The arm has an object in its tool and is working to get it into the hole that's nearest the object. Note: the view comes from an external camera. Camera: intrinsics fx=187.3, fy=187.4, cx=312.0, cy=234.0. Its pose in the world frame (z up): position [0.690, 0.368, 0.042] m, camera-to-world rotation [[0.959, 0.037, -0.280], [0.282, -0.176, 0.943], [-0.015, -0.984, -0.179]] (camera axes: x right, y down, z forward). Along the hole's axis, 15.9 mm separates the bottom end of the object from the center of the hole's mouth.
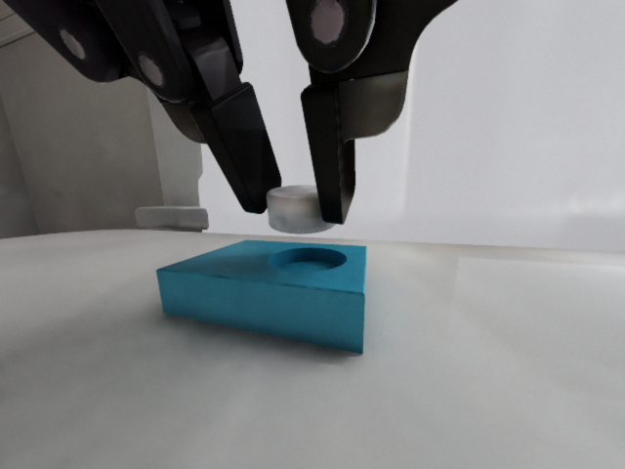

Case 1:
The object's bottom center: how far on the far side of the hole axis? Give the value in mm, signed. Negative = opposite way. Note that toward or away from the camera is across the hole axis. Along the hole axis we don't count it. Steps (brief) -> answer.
Bottom at (302, 220), hole at (307, 257)
Gap along the axis ≈ 15.9 mm
Pushed straight in, it lands at (303, 257)
Its miss has a component of 0.1 px farther from the camera
Scale that way ≈ 0.69 px/mm
Offset = 0.1 / 0.69 = 0.1 mm
Answer: 0.1
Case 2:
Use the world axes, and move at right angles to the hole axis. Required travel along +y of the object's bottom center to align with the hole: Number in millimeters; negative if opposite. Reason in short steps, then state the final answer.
Move right ≈ 1.8 mm, along [0.95, 0.32, 0.00]
Move farther from the camera ≈ -0.1 mm, along [-0.32, 0.95, 0.00]
y: 1.8 × 0.32 + -0.1 × 0.95 = 0.5 mm
Answer: 0.5
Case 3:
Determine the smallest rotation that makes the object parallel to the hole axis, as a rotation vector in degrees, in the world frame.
[-13, -4, 0]
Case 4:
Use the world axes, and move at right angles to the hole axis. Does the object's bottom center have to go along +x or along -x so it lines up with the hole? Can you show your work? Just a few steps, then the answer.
Move right ≈ 1.8 mm, along [0.95, 0.32, 0.00]
Move farther from the camera ≈ -0.1 mm, along [-0.32, 0.95, 0.00]
x: 1.8 × 0.95 + -0.1 × -0.32 = 1.7 mm
Answer: +x
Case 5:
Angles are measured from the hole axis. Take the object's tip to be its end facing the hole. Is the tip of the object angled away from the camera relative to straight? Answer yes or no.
yes
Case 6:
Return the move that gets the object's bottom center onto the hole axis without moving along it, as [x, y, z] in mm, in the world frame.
[1.7, 0.5, 0.0]
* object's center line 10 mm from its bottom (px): (302, 196)
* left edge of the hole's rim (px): (269, 258)
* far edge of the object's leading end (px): (302, 210)
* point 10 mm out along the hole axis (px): (307, 234)
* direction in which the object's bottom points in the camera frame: [0.01, 0.91, 0.41]
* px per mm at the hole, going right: 2.3
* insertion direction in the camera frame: [0.01, 0.98, 0.18]
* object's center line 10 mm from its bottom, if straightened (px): (302, 195)
